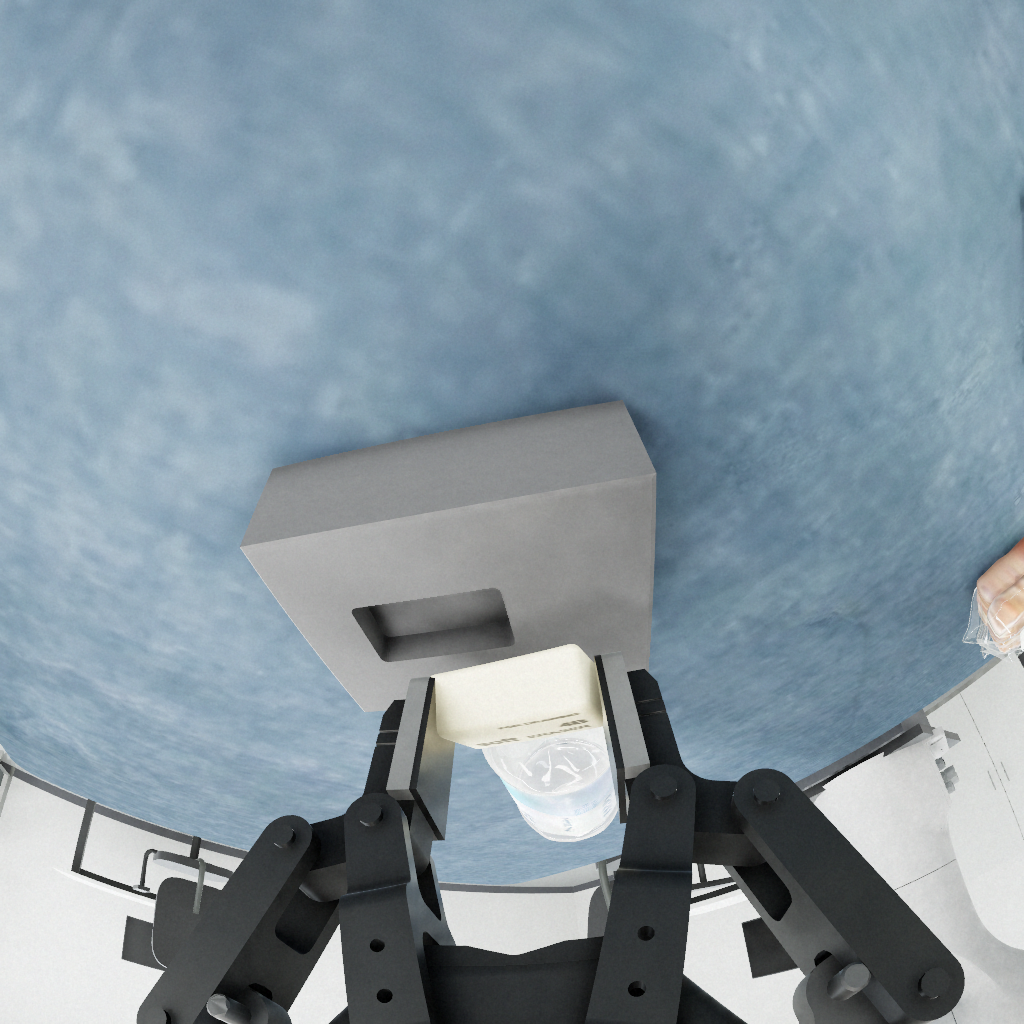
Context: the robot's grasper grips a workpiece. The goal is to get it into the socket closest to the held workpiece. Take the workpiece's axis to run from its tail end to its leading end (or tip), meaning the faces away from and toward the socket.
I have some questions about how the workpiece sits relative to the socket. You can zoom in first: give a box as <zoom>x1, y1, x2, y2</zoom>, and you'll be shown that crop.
<zoom>190, 330, 790, 930</zoom>
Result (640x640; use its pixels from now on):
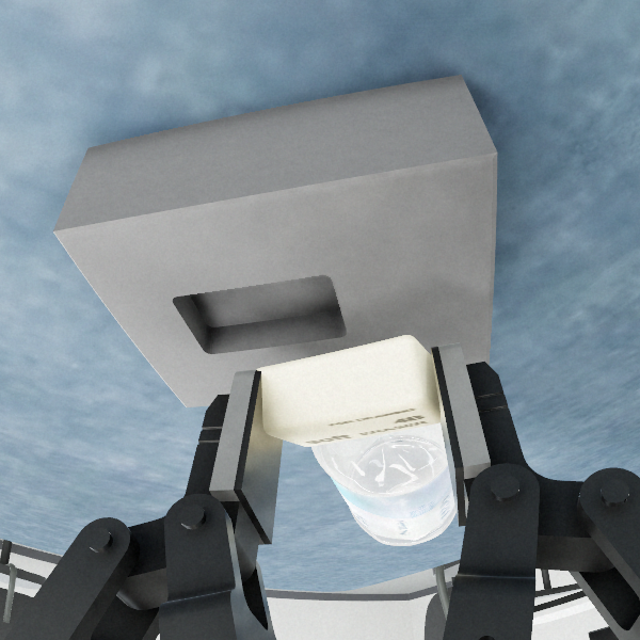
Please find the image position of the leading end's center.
(349, 365)
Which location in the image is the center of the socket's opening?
(262, 318)
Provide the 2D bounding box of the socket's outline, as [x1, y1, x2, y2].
[169, 273, 348, 355]
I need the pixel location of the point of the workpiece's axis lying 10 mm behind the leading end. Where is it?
(353, 405)
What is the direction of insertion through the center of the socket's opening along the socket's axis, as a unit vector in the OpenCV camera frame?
[-0.07, -0.66, 0.75]
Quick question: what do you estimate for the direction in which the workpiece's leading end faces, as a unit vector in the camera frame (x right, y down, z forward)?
[-0.09, -0.81, 0.59]
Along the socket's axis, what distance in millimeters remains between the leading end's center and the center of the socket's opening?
16.9 mm
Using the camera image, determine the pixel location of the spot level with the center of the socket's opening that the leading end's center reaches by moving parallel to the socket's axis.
(344, 310)
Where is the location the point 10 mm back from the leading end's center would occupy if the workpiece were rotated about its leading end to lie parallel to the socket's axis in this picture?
(352, 401)
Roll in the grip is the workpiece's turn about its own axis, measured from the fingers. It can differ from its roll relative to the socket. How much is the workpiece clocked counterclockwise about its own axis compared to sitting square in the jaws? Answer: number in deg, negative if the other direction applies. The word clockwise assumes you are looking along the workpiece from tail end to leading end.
14
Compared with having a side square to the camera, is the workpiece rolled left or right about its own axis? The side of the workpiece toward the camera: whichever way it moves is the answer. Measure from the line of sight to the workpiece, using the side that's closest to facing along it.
left
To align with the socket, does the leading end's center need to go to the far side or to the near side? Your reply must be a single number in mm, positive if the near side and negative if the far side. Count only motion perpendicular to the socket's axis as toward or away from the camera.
-2.9
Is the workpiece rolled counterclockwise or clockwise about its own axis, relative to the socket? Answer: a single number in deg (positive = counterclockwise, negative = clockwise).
14
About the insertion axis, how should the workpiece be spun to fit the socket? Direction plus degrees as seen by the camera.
CW 14°
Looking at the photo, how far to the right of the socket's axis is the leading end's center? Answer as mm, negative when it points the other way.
21.5
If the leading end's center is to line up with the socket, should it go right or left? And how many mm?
21.5 mm left
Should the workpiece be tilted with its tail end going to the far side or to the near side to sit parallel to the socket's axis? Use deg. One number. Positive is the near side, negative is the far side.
12
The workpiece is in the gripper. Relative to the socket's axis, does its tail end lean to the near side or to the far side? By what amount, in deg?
12° to the far side
